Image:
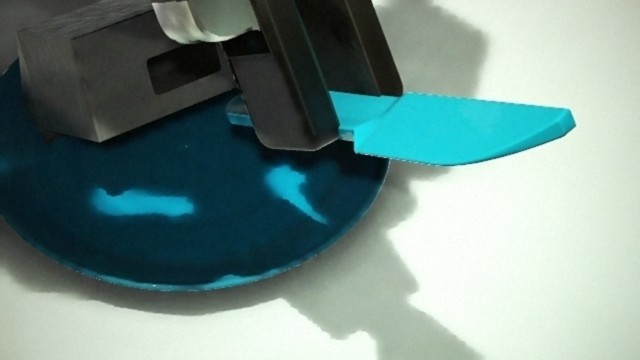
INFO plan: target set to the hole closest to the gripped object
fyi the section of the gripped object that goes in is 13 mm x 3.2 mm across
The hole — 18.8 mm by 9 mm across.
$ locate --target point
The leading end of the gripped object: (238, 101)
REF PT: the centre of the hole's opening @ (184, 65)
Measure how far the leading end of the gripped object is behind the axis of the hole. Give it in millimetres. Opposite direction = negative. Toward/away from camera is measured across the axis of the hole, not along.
-0.7
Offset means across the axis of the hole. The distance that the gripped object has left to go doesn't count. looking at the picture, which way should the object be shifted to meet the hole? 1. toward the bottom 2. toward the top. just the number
2
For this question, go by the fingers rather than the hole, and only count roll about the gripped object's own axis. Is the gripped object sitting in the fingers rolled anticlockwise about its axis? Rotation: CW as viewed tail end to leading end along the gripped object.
yes
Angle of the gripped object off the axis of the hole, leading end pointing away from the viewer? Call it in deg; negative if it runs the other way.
1.3
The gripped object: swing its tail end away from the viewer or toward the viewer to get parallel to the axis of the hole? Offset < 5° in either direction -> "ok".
ok
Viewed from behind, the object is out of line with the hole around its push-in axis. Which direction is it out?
Counterclockwise
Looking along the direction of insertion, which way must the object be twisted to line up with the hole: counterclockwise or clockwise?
clockwise
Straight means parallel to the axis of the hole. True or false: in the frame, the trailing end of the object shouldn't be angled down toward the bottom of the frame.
False
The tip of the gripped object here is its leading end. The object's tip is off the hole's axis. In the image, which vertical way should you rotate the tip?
Up
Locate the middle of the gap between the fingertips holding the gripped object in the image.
(331, 121)
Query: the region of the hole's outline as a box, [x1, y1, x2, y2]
[145, 33, 222, 96]
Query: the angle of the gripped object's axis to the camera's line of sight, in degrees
30.9
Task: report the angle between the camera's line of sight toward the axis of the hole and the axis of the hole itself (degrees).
30.4
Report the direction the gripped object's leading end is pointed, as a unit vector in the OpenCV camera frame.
[-0.55, -0.10, 0.83]
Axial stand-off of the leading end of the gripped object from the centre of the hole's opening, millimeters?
27.1 mm
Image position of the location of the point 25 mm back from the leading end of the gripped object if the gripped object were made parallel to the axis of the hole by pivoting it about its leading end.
(301, 113)
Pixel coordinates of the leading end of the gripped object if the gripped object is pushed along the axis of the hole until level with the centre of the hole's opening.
(177, 90)
